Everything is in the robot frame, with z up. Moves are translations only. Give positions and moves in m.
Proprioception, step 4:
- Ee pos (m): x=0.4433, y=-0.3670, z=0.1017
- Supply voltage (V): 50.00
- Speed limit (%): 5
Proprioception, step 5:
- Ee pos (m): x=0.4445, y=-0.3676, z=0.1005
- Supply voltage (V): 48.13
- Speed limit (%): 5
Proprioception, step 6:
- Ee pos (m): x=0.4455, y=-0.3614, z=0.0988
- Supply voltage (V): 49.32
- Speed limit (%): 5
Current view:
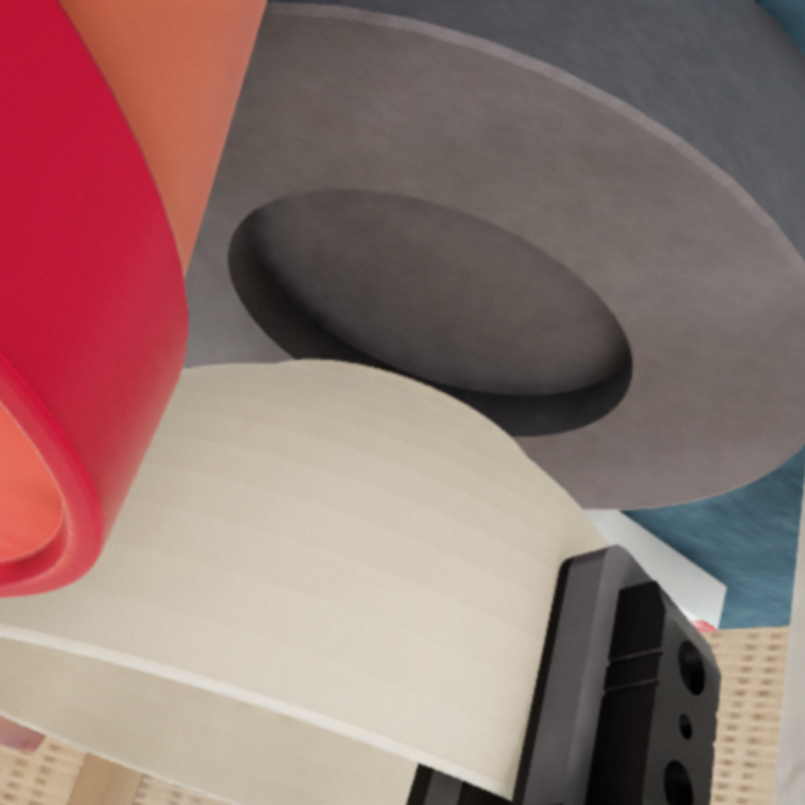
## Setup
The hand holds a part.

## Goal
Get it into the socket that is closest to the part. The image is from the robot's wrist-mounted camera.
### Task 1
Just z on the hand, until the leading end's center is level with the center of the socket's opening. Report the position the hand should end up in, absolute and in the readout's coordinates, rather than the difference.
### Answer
x=0.4455, y=-0.3614, z=0.0664
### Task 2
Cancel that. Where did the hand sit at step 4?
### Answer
x=0.4433, y=-0.3670, z=0.1017
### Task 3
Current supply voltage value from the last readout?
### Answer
49.32 V
